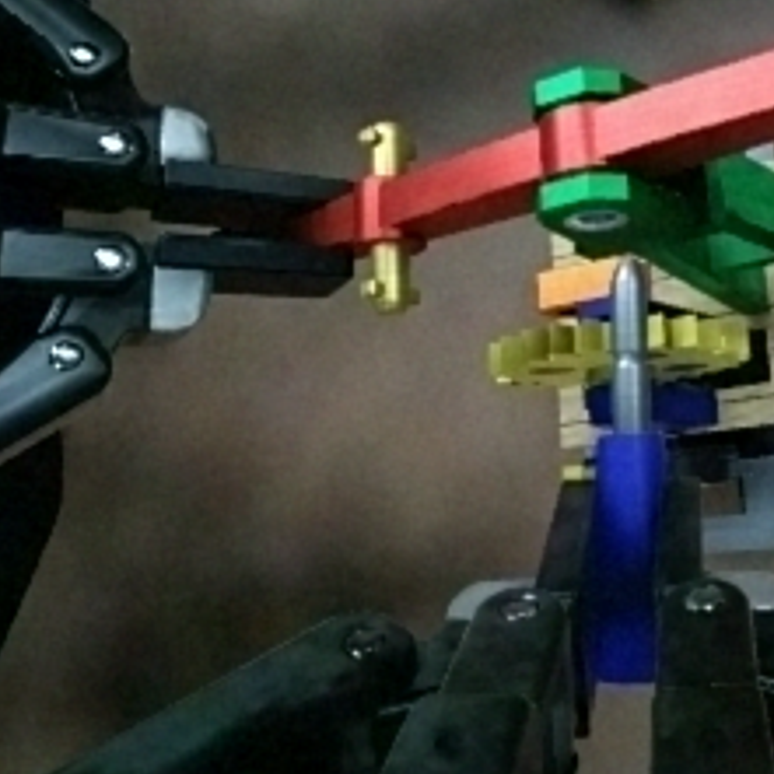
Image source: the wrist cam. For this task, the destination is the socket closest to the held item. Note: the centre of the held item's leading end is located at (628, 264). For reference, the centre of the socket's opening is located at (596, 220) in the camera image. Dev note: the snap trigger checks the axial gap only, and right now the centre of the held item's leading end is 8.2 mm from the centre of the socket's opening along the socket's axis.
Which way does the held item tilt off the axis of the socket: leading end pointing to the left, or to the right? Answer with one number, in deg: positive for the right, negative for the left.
3

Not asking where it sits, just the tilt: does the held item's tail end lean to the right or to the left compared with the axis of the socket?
left

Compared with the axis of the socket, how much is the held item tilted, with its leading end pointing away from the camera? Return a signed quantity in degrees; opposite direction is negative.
-1
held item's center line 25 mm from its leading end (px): (630, 399)
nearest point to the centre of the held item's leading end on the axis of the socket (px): (598, 262)
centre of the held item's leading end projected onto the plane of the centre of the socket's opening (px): (625, 222)
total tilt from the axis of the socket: 3 deg
